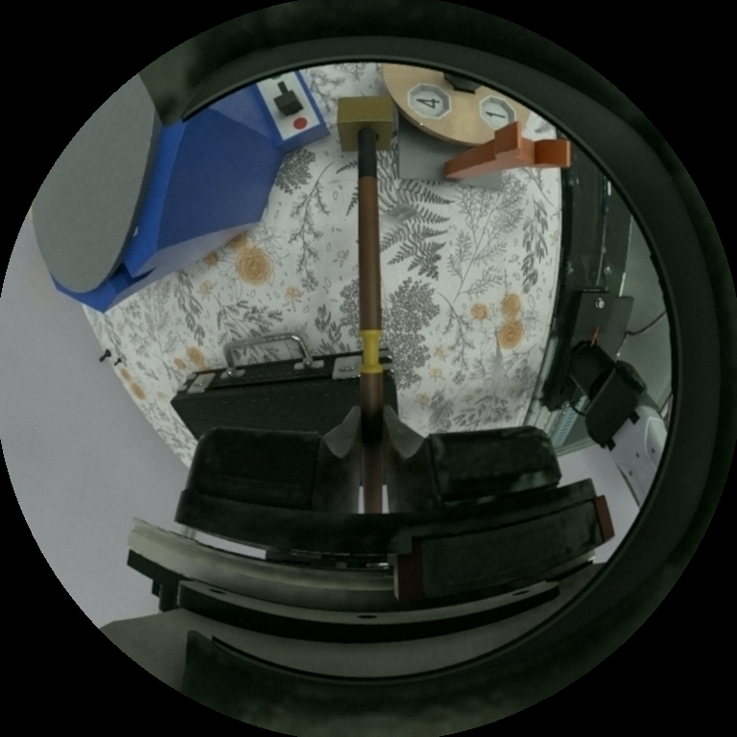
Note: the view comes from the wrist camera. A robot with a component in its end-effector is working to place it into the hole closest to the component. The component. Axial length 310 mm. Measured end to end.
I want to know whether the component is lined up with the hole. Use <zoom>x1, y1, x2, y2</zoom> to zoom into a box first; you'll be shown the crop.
<zoom>320, 80, 420, 180</zoom>
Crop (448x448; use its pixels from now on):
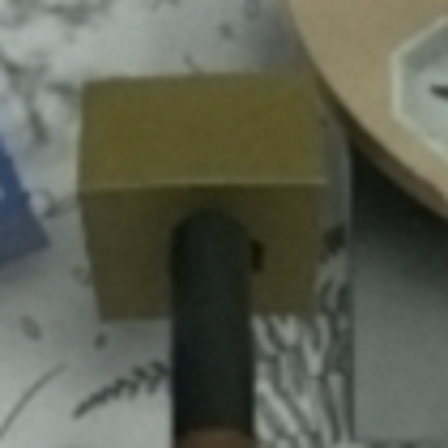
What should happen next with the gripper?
Move the component 10.4 mm away from the viewer. Then guide it straight in.
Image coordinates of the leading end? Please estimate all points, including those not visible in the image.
(209, 225)
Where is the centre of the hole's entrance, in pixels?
(215, 257)
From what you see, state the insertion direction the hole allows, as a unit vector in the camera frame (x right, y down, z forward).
[-0.02, -0.99, -0.10]
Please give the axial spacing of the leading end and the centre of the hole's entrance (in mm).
2.3
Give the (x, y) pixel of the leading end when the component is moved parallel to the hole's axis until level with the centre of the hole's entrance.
(209, 216)
